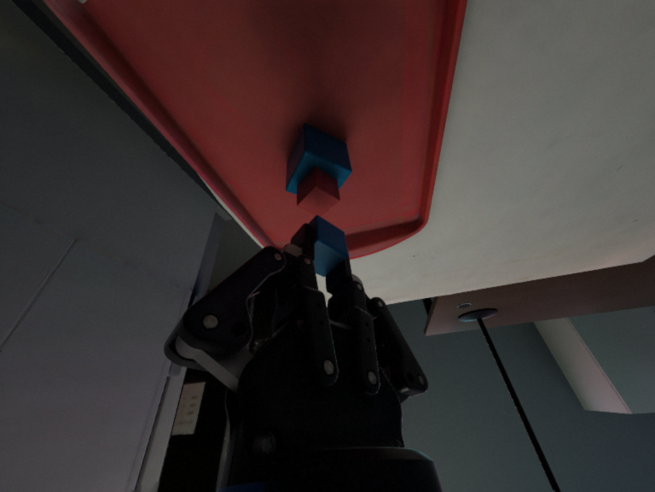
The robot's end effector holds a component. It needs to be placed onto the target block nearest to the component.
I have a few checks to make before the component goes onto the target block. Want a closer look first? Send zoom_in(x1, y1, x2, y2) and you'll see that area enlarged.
zoom_in(240, 160, 370, 290)
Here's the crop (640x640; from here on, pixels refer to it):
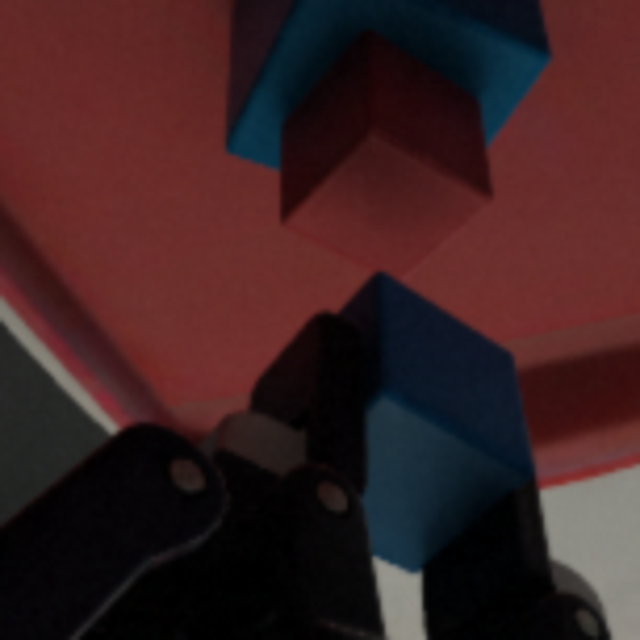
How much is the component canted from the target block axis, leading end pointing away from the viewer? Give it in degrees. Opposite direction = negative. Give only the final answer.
13
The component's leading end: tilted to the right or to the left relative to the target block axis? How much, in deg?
0°
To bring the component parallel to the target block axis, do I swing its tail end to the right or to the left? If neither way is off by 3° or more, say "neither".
neither
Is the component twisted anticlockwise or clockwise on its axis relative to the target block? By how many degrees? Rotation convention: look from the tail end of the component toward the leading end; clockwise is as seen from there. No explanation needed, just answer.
0°
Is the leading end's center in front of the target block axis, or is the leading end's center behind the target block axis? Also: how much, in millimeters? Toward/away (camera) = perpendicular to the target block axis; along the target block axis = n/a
0.5 mm behind
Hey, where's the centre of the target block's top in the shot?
(386, 214)
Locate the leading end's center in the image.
(394, 366)
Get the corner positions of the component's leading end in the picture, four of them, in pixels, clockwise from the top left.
(377, 263), (517, 352), (408, 454), (271, 380)
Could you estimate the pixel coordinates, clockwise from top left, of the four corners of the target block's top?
(371, 127), (497, 201), (399, 288), (276, 227)
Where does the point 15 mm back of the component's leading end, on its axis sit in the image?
(397, 426)
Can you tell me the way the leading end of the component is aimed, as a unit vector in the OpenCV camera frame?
[-0.06, -0.67, 0.74]
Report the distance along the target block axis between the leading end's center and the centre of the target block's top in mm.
35.1 mm
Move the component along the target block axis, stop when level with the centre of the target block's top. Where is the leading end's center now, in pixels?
(384, 216)
